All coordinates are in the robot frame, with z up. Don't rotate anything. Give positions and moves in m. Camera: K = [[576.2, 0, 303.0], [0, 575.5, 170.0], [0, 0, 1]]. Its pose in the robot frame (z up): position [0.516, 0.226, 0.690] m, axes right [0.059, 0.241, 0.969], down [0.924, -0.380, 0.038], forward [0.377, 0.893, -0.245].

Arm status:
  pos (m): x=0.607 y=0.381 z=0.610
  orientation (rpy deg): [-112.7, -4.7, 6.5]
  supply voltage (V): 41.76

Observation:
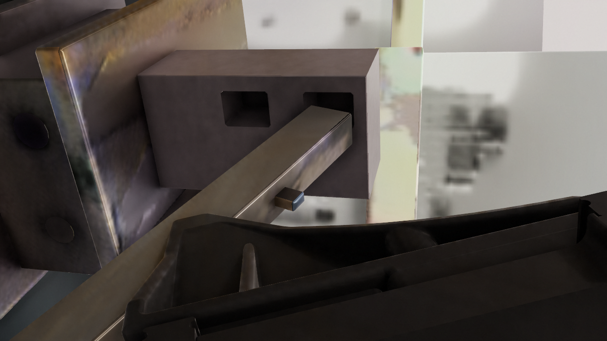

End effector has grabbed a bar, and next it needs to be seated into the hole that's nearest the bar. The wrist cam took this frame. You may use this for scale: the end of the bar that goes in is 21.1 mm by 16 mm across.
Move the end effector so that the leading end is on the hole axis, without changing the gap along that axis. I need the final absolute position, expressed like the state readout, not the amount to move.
x=0.602 y=0.381 z=0.608
